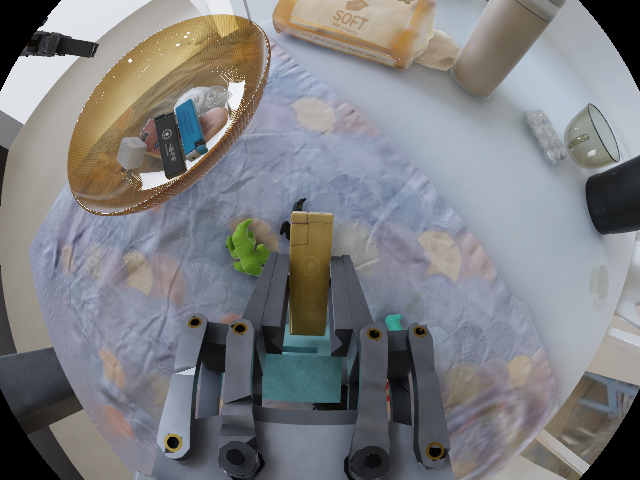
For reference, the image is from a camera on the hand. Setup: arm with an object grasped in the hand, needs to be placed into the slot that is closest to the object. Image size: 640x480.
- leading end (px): [307, 332]
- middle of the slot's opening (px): [298, 349]
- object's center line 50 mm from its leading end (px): [310, 262]
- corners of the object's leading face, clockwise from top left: [290, 326], [324, 328], [325, 337], [289, 335]
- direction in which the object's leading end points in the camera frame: [-0.05, 0.97, 0.23]
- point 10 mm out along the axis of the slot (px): [298, 334]
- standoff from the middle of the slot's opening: 8.0 mm
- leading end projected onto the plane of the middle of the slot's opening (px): [307, 343]
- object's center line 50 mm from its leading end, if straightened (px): [308, 258]
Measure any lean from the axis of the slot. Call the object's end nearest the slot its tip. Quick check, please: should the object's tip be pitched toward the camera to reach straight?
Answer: Yes
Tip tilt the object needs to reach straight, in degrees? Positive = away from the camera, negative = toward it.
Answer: -21°
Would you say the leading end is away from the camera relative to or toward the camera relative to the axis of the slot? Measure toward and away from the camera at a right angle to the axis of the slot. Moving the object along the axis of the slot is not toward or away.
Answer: away
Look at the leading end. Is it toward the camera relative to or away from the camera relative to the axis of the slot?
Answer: away
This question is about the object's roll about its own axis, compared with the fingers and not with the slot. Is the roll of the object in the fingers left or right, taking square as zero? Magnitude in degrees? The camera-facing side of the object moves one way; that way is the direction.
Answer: right, 1°
